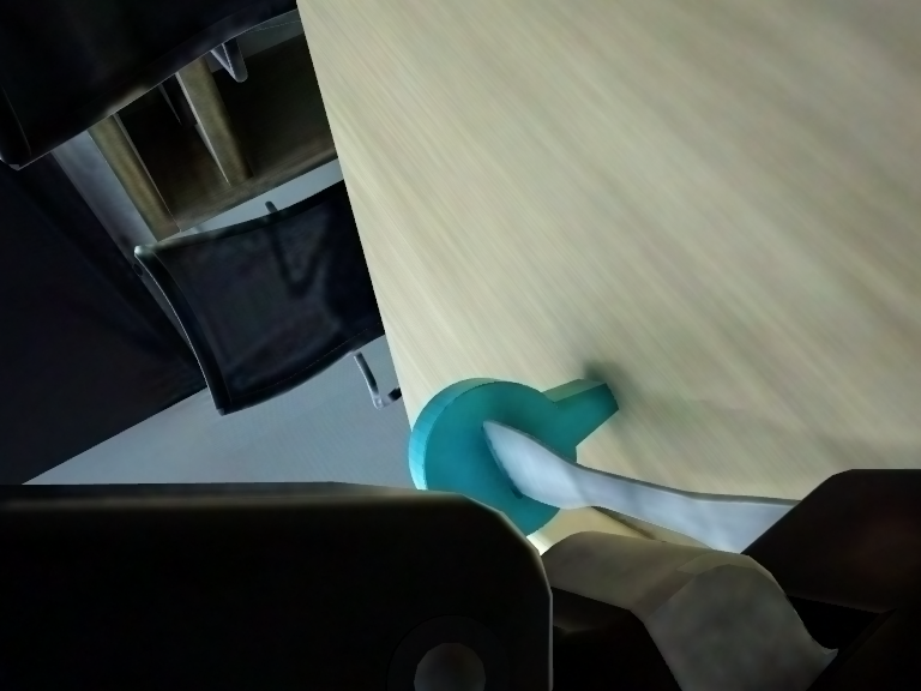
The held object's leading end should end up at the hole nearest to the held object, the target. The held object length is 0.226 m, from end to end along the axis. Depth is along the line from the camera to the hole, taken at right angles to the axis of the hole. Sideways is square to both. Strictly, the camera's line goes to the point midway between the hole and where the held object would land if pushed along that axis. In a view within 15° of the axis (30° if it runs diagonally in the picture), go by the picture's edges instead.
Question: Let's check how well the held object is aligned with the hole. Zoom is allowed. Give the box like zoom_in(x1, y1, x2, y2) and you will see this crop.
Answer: zoom_in(390, 320, 630, 560)
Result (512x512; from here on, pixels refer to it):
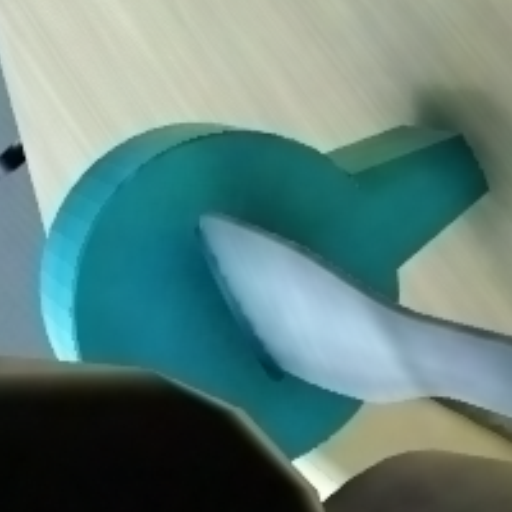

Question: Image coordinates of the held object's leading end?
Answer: [230, 284]

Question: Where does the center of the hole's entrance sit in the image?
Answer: [240, 303]

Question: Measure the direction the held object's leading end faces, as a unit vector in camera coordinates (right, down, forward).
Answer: [-0.27, 0.04, 0.96]

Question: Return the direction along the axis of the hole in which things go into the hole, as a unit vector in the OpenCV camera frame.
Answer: [-0.25, -0.02, 0.97]

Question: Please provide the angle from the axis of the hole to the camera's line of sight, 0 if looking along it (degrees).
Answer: 19 degrees

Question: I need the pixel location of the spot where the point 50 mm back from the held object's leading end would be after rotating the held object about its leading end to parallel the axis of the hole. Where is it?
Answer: [376, 357]

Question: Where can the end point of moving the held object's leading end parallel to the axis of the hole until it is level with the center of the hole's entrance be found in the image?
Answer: [223, 281]

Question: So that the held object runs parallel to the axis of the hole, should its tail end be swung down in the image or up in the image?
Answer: Down

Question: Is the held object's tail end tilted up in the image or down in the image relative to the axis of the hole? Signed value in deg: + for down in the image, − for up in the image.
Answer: -3

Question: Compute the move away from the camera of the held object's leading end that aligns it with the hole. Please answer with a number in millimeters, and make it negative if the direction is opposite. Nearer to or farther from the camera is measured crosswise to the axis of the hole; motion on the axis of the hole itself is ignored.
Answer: 3

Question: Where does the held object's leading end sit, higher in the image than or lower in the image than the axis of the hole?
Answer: Higher

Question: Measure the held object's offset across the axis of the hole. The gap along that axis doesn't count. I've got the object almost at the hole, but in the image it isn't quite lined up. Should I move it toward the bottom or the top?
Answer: bottom
